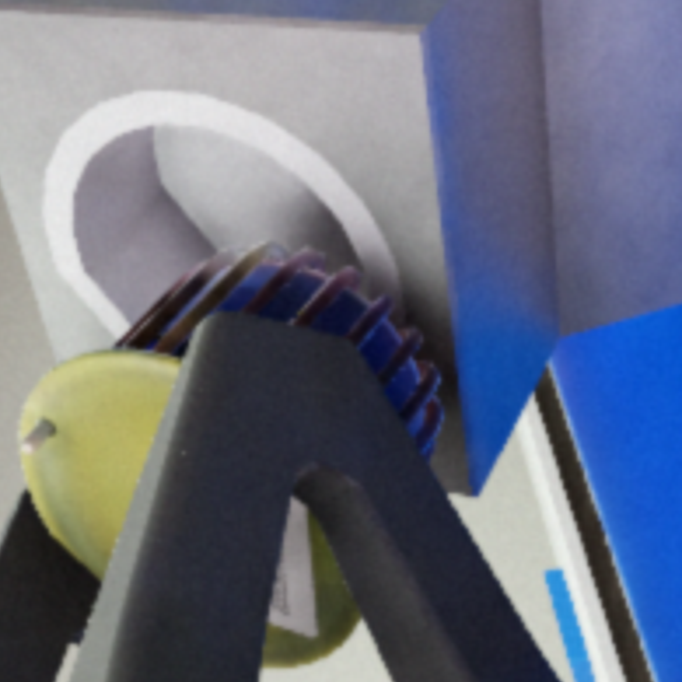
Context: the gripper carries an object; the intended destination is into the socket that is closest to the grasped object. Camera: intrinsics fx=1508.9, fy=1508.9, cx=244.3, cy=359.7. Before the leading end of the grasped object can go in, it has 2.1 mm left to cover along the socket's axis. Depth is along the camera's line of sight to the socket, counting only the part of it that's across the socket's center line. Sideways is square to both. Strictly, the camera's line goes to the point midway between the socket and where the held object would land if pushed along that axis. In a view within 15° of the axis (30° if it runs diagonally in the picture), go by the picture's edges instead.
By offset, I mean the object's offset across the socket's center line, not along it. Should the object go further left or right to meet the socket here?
left

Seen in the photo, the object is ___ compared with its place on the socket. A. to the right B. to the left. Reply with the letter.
A

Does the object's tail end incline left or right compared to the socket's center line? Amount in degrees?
3.3° left

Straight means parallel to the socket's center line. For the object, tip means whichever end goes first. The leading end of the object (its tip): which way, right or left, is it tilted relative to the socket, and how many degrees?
Right, 3.3°

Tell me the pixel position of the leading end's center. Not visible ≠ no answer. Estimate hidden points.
(316, 356)

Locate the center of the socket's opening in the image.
(216, 271)

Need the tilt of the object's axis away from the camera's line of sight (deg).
45.6

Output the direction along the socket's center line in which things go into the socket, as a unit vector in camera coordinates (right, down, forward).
[0.44, -0.60, 0.66]

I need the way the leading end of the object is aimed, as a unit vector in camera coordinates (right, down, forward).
[0.48, -0.56, 0.68]

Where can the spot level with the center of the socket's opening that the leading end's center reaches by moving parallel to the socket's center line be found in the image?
(324, 344)
